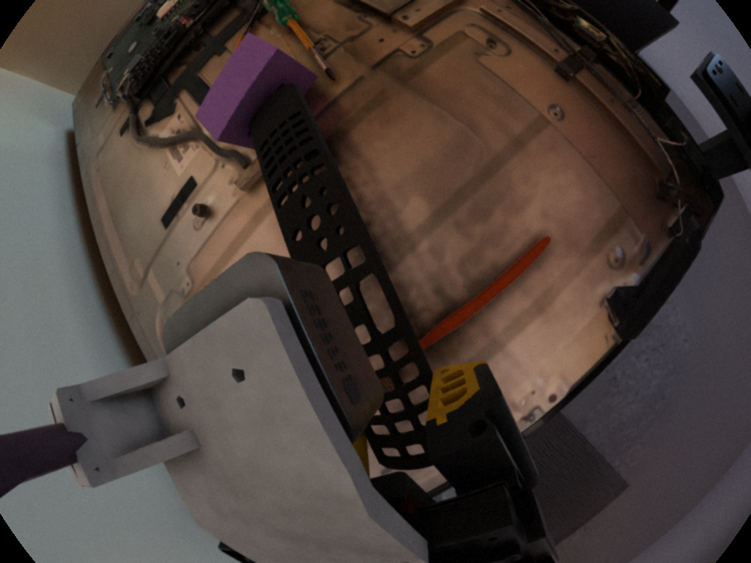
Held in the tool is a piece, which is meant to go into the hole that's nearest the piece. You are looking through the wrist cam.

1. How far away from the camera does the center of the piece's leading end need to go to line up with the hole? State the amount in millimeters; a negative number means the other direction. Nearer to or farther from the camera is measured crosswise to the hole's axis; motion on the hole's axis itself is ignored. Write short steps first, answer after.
Leading end at (270, 101), hole at (265, 110)
Gap along the axis ≈ 3.4 mm
Pushed straight in, it lands at (267, 99)
Its miss has a component of 6.5 px towards the camera
Scale that way ≈ 0.87 px/mm
Offset = 6.5 / 0.87 = 7.5 mm
Answer: +7.5
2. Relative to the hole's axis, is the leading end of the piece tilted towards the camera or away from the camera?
Away
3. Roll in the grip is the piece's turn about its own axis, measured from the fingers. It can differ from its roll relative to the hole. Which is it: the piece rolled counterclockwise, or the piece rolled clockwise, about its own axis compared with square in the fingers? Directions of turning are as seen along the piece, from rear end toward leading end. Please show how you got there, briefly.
Across its leading end, its midline runs from (258, 112) to (282, 89)
Square in the fingers, that would run from (256, 111) to (284, 90)
So it's rolled about 11° counterclockwise
Answer: Counterclockwise
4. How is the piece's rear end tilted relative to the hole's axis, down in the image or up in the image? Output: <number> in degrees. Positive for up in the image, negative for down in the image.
-18
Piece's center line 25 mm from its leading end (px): (277, 121)
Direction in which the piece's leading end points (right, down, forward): [-0.40, -0.89, 0.19]
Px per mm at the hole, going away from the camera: 0.8
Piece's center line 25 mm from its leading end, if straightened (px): (288, 115)
